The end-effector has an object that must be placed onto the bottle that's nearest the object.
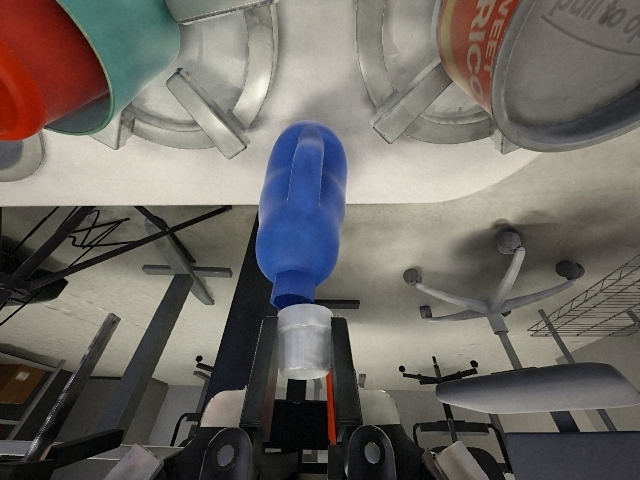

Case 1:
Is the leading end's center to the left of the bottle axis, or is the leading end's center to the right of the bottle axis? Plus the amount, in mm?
Right, 6.4 mm

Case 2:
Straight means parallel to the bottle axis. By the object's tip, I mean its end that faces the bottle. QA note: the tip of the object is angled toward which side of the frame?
Left

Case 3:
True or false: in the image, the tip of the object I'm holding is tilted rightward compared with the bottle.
False

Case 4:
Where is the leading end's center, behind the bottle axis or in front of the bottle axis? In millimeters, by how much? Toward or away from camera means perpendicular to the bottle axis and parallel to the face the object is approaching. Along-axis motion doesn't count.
Behind, 4.3 mm

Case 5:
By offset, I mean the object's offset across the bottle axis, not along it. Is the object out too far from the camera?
Yes

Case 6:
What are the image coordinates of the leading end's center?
(305,315)

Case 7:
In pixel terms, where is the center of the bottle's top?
(292,303)

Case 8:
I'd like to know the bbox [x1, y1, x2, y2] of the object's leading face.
[277, 302, 332, 326]

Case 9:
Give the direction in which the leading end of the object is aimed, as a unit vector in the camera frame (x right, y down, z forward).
[-0.02, -0.75, 0.66]

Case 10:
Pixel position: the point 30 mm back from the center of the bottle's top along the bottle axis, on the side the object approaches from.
(283,380)

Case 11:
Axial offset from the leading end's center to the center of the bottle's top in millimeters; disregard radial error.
3.4 mm

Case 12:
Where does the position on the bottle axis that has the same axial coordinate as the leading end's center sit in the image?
(291,310)

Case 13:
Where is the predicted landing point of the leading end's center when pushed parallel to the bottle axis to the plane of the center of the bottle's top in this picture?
(305,308)
